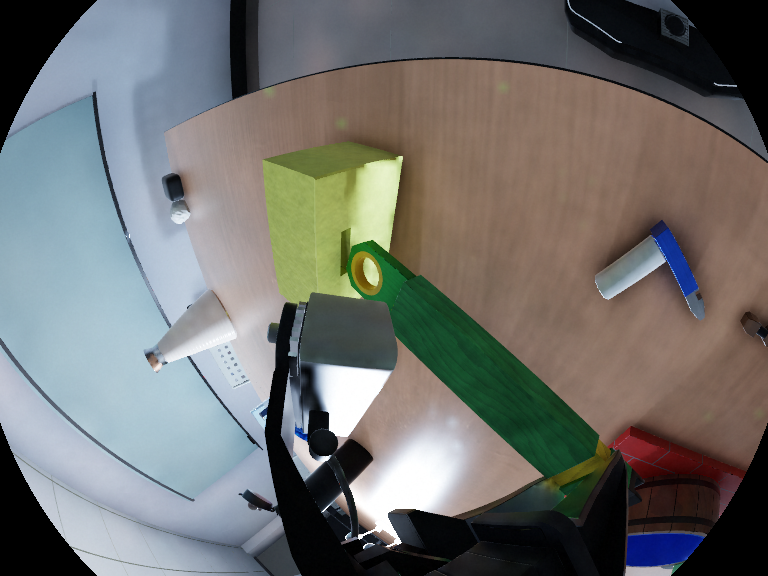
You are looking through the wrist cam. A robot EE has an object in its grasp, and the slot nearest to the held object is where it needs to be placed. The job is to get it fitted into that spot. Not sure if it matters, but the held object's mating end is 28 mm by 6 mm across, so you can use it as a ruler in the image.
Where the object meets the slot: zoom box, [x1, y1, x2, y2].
[250, 130, 560, 440]
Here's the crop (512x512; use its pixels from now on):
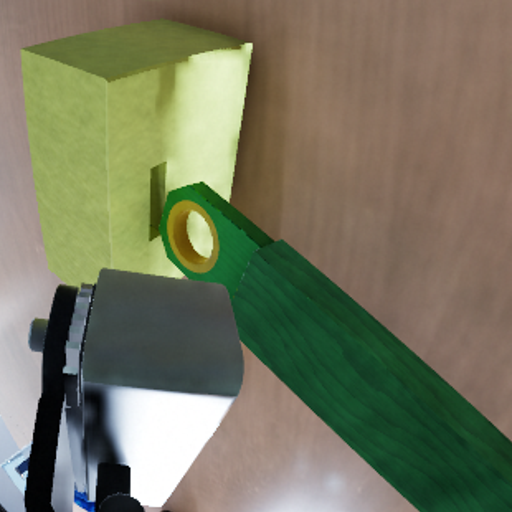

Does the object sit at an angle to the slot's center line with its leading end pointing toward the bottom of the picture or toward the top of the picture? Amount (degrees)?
up, 10 degrees

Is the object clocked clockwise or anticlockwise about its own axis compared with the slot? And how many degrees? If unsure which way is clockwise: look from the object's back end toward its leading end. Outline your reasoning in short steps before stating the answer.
Across its leading end, its midline runs from (164, 229) to (176, 185)
Matched to the slot, that would run from (167, 228) to (173, 186)
So it's rolled about 8° clockwise
Answer: clockwise, 8 degrees

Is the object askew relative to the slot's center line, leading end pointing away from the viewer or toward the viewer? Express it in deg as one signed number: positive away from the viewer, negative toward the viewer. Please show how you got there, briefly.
If it were straight, the object would be seen about 57° from end-on
It's seen about 56° from end-on
Its back end leans 57 - 56 = 1° toward the viewer, so its leading end points away from the viewer
Answer: 1

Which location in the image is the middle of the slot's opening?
(157, 203)

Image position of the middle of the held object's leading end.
(170, 208)

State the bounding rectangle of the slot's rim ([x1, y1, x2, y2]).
[149, 160, 166, 242]

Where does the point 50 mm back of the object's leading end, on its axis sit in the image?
(286, 315)

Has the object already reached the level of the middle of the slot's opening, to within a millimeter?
no

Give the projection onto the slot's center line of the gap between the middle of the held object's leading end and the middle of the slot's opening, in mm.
7.2 mm

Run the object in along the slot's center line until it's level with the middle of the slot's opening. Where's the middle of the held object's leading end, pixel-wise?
(153, 198)

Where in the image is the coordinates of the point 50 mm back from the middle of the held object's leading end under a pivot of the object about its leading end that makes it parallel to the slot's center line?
(306, 289)
